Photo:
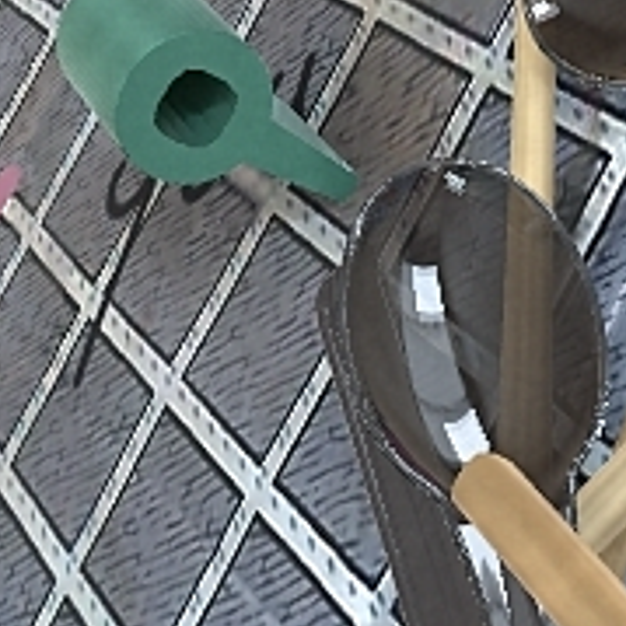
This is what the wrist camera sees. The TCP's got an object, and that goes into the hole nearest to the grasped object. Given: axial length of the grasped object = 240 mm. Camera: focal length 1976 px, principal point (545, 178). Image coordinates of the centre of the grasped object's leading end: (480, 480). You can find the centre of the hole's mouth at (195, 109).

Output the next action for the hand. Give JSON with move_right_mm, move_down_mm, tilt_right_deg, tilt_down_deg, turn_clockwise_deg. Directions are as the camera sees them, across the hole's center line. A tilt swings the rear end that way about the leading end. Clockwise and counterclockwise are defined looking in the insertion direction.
{"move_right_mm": 5.4, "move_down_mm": 2.3, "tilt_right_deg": 2, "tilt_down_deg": 4, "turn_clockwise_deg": 0}
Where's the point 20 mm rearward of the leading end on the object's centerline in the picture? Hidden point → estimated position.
(556, 566)
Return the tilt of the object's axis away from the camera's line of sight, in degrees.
37
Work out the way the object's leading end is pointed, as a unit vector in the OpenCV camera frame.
[-0.43, -0.33, 0.84]
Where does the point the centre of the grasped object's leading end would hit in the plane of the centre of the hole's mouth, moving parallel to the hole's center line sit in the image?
(163, 102)
